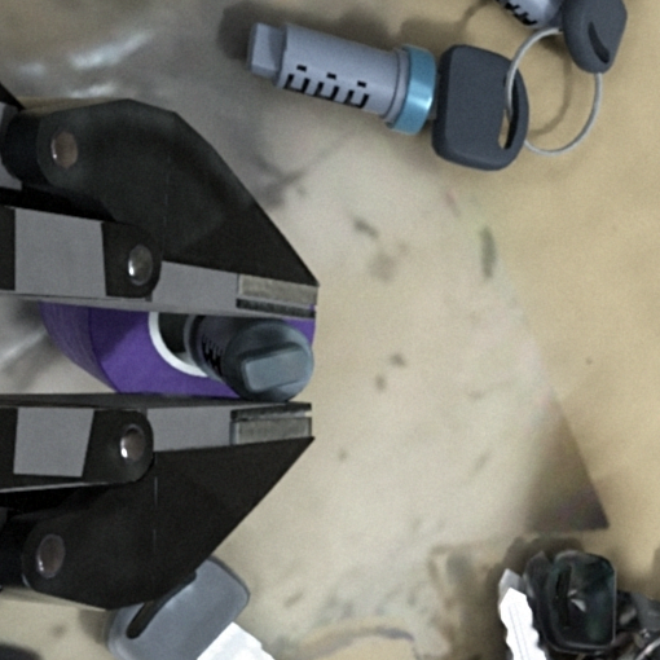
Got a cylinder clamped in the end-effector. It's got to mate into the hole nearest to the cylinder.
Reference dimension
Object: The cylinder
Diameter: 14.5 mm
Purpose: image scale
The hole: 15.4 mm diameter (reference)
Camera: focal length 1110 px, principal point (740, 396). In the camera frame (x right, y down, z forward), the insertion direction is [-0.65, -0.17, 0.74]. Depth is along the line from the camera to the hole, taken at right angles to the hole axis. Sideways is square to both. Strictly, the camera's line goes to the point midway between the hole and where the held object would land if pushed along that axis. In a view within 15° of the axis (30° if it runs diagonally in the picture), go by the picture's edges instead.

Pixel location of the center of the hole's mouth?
(209, 321)

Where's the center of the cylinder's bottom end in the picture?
(233, 335)

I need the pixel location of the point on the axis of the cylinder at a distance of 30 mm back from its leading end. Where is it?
(276, 368)

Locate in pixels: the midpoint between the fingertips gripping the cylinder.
(215, 356)

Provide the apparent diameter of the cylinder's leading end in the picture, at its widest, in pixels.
98 px

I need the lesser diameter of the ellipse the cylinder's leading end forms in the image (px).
89 px

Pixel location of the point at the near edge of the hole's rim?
(161, 302)

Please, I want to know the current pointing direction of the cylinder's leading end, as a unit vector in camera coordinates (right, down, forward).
[-0.57, -0.20, 0.80]

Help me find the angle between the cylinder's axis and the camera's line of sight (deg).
14 degrees

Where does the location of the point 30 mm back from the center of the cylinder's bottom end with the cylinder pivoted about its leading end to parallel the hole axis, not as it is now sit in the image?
(300, 362)

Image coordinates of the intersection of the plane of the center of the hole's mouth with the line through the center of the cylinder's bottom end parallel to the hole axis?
(227, 333)

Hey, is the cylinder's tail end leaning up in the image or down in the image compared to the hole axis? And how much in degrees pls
down, 4 degrees

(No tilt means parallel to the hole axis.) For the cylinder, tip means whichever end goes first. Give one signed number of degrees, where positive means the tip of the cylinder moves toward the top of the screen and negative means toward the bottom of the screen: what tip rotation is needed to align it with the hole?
-4

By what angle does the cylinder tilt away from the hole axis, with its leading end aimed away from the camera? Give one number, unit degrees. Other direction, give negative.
5

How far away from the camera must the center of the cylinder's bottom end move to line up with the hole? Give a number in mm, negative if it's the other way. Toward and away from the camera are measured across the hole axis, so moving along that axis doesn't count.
-3.2

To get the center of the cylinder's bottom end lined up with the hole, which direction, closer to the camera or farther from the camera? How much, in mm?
closer, 3.2 mm
